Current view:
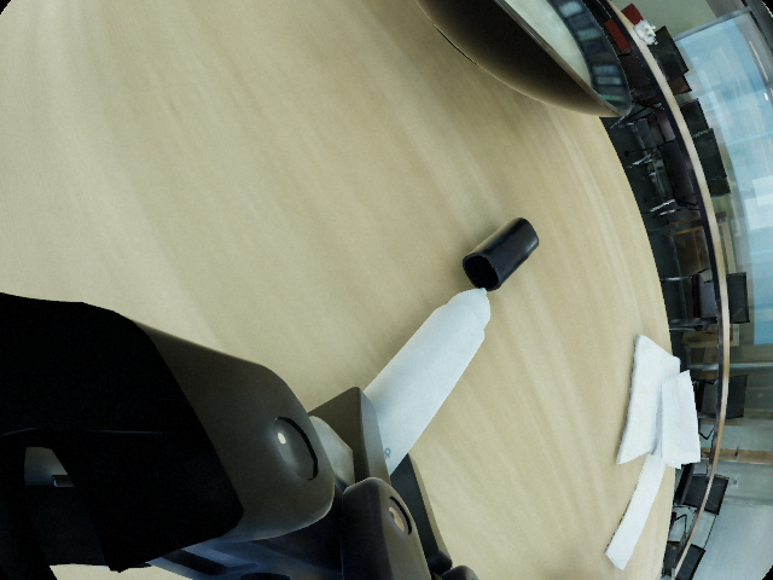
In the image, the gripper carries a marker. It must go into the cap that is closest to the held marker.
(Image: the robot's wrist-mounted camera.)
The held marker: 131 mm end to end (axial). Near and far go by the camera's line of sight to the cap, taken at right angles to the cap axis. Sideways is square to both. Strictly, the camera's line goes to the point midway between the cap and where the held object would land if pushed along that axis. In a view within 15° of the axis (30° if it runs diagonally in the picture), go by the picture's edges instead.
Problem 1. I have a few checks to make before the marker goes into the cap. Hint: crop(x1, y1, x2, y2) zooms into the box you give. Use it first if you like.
crop(420, 220, 560, 360)
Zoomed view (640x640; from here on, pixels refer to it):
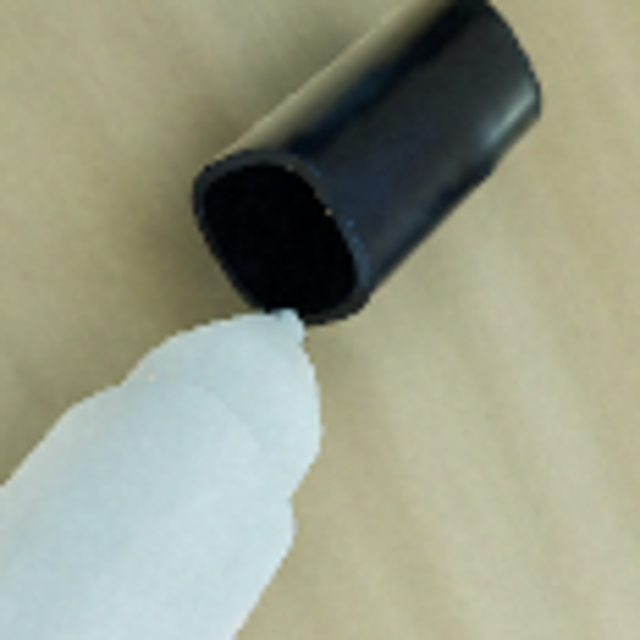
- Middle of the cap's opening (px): [277, 241]
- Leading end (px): [289, 321]
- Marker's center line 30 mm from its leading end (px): [145, 522]
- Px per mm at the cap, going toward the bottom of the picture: 11.3
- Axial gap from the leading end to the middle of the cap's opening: 4 mm
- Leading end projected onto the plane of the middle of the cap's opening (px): [311, 300]
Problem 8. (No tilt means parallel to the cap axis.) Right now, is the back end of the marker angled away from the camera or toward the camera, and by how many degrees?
Toward the camera, 14 degrees
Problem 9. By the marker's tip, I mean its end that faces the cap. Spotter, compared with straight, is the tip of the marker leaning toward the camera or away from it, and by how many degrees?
Away from the camera, 14°
